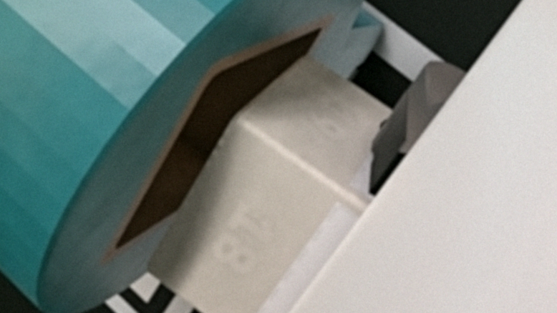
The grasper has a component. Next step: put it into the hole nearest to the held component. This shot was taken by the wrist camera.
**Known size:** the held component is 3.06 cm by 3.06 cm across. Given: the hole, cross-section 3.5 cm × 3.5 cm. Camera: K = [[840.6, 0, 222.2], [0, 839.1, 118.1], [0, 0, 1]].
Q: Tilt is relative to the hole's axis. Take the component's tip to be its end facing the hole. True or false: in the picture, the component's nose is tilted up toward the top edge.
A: False
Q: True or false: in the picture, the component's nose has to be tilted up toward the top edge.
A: True
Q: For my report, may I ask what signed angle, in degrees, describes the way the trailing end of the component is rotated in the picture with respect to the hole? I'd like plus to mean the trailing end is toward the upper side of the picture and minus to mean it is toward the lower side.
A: +5°
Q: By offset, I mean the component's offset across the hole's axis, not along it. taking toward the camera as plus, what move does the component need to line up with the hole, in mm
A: -2.8 mm
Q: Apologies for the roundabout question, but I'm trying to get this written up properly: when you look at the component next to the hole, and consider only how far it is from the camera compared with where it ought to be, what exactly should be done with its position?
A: Move it farther from the camera
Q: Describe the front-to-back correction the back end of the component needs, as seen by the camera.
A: Leaning toward the camera
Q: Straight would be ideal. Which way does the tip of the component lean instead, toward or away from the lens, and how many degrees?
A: Toward the lens, 6°
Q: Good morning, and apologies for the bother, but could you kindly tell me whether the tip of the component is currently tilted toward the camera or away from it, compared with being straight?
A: Toward
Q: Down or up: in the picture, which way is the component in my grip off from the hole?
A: down
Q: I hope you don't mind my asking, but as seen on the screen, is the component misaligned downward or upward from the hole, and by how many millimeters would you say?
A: Downward, 2.0 mm
